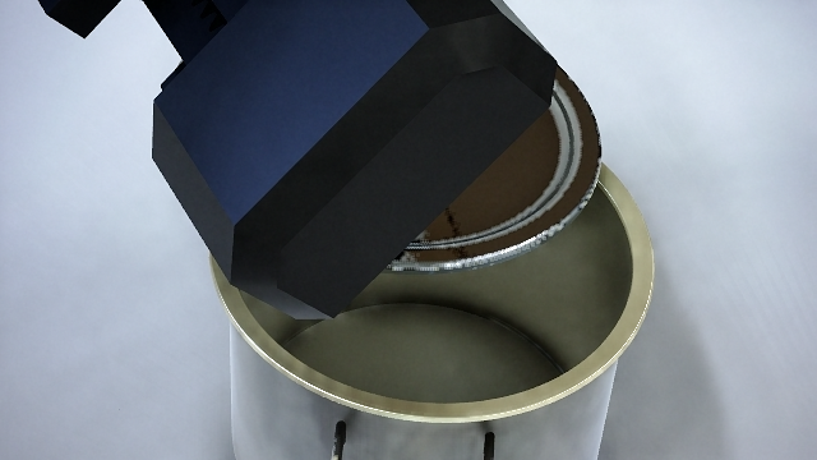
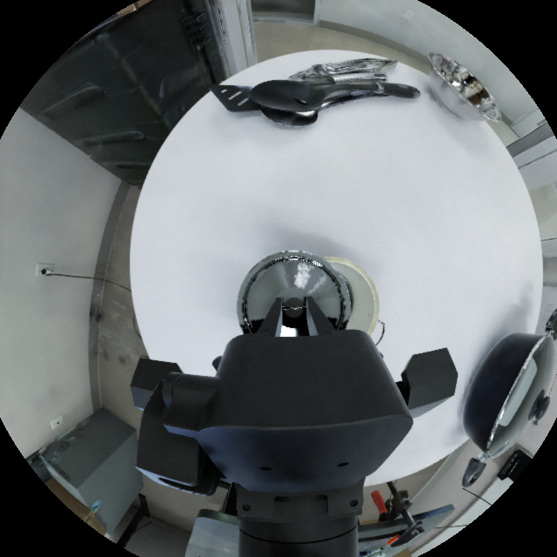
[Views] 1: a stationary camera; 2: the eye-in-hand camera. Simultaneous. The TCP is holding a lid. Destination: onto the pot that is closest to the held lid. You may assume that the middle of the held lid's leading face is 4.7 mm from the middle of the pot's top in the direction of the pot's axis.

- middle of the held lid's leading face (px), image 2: [293, 307]

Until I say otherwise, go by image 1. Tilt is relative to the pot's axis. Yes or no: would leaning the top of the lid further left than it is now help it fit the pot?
yes

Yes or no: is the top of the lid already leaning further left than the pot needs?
no

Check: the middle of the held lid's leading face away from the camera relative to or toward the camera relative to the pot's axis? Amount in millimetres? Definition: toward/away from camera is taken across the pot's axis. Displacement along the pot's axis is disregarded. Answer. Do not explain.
away, 31.5 mm

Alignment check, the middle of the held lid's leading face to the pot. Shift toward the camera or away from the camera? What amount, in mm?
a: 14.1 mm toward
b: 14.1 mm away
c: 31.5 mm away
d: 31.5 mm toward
d

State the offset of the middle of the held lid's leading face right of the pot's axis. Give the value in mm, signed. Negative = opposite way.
-12.7

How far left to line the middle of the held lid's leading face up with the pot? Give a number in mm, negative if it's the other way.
-12.7
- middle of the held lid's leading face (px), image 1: [384, 125]
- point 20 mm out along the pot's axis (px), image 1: [438, 176]
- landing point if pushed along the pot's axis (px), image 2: [293, 306]
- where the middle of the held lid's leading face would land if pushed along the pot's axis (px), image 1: [383, 140]
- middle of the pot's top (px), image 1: [432, 242]
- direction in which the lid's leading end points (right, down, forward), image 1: [-0.13, 0.74, 0.66]

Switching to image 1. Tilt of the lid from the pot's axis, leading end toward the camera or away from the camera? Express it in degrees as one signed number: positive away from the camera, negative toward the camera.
-4

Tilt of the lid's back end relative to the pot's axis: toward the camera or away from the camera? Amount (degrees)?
away, 4°
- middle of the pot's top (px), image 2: [330, 311]
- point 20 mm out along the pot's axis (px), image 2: [335, 314]

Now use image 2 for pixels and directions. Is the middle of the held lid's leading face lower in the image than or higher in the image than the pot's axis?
higher
